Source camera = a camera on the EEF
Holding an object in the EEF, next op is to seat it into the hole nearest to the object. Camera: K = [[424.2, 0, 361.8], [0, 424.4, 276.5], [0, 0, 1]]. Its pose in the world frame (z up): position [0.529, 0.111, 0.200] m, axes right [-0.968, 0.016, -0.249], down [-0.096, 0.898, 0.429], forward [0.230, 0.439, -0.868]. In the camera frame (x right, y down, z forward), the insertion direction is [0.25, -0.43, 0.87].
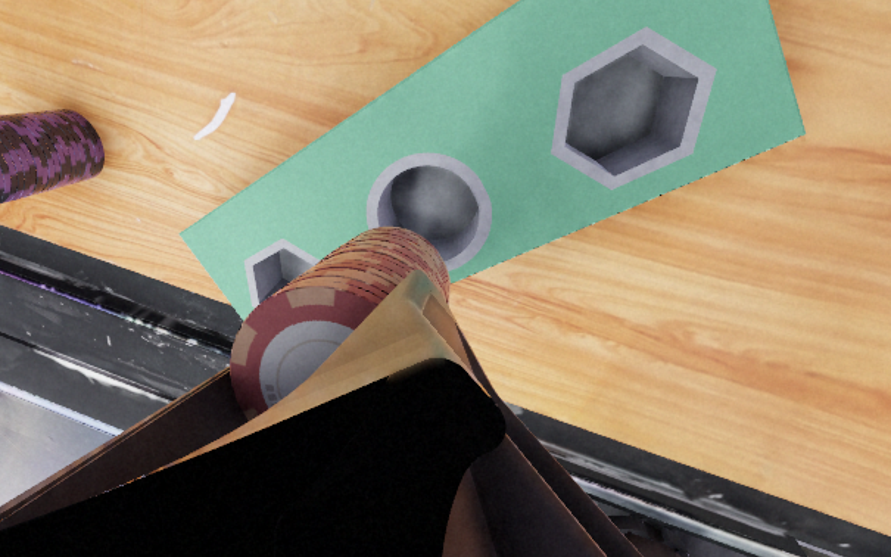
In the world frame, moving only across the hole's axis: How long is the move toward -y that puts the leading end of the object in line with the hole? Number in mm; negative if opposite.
11
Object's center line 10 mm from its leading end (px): [383, 294]
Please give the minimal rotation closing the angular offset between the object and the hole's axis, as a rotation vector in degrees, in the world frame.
[-10, 1, 0]
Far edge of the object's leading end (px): [369, 335]
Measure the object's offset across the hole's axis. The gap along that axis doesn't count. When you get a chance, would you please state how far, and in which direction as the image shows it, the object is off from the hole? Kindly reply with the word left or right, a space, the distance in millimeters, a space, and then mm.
left 3 mm
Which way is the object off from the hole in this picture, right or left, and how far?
Left, 3 mm
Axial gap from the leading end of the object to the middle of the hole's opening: 41 mm
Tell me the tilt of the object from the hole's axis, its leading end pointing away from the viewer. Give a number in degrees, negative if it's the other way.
10
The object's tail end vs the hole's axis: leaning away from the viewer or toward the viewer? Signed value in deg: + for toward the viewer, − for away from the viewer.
10
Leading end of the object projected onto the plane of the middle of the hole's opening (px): [408, 241]
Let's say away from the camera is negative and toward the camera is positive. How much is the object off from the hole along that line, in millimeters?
-13 mm
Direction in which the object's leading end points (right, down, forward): [0.24, -0.27, 0.93]
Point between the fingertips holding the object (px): [347, 320]
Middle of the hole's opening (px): [426, 217]
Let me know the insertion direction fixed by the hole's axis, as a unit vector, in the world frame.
[0.00, 0.00, -1.00]
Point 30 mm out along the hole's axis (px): [416, 244]
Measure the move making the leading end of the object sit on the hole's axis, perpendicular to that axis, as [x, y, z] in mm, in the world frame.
[-6.9, -11.0, 0.0]
